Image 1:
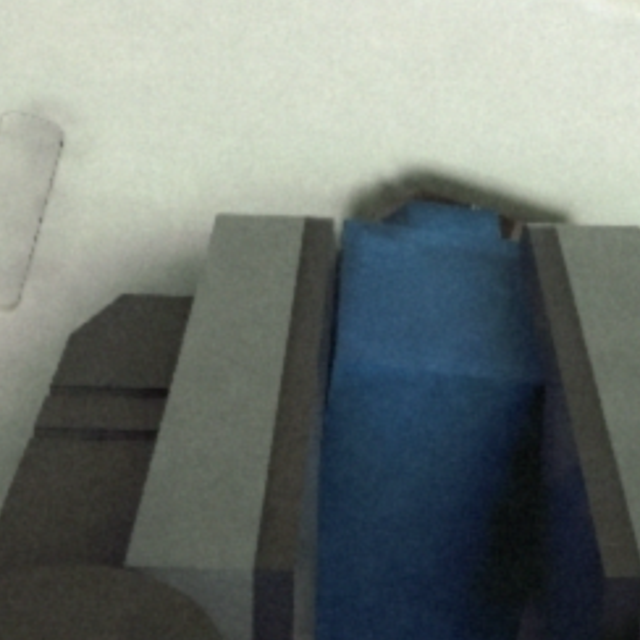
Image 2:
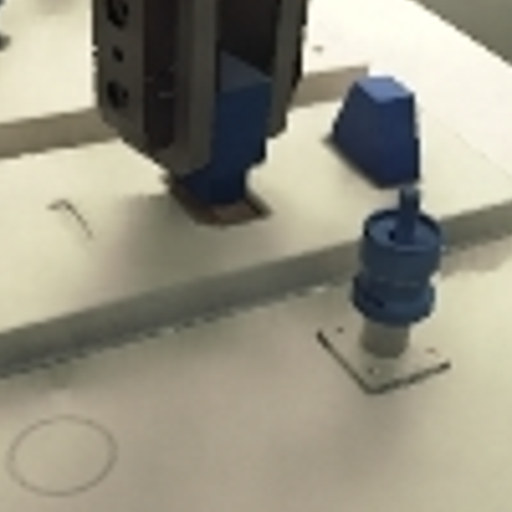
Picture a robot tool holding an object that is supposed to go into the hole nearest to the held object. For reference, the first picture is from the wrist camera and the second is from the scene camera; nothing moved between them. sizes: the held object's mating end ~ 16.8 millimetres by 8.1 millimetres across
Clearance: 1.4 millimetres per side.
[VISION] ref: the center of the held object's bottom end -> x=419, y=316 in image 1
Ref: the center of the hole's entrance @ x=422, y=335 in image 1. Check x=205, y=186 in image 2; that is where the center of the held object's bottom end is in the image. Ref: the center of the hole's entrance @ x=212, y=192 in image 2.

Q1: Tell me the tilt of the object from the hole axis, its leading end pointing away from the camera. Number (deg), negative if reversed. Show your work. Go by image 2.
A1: If it were straight, the object would be seen about 58° from end-on
It's seen about 59° from end-on
Its back end leans 59 - 58 = 1° further from the camera, so its leading end points nearer to the camera
Final answer: -1
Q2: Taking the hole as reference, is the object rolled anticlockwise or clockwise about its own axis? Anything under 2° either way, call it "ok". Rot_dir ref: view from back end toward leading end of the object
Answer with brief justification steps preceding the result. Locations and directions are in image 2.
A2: Across its leading end, its midline runs from x=188, y=191 to x=221, y=180
Matched to the hole, that would run from x=186, y=190 to x=223, y=182
So it's rolled about 10° anticlockwise
Final answer: Anticlockwise
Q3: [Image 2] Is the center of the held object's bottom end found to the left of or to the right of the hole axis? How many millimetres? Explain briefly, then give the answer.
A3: Leading end at x=205, y=186, hole at x=212, y=192
Gap along the axis ≈ 0.7 mm
Pushed straight in, it lands at x=205, y=189
Its miss has a component of 7.5 px to the left
Scale that way ≈ 5.16 px/mm
Offset = 7.5 / 5.16 = 1.5 mm
Final answer: 1.5 mm left
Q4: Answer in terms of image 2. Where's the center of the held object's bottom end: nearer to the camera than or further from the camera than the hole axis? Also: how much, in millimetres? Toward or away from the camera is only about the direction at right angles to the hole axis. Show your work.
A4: Image 2: leading end at x=205, y=186, hole at x=212, y=192
Image 1: leading end at x=419, y=316, hole at x=422, y=335
Let g be the gap along the axis, d the offset away from image 2's camera, and s the offset to the right in image 2
s ≈ -1.5 mm
In image 2 it looks 1.2 mm out along the axis: 0.85 g + 0.53 d = 1.2
In image 1 it looks -1.3 mm out along the axis: 0.48 g - 0.6 d + 0.63 s = -1.3
Solving: g = 0.7 mm, d = 1.1 mm
Final answer: 1.1 mm further
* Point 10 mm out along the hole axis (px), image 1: x=424, y=413
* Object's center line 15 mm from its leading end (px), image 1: x=421, y=434
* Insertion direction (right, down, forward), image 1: [-0.04, -0.38, 0.92]
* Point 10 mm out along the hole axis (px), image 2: x=215, y=148
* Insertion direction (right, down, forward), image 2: [-0.10, 0.84, 0.54]
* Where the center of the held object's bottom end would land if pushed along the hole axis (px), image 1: x=419, y=311
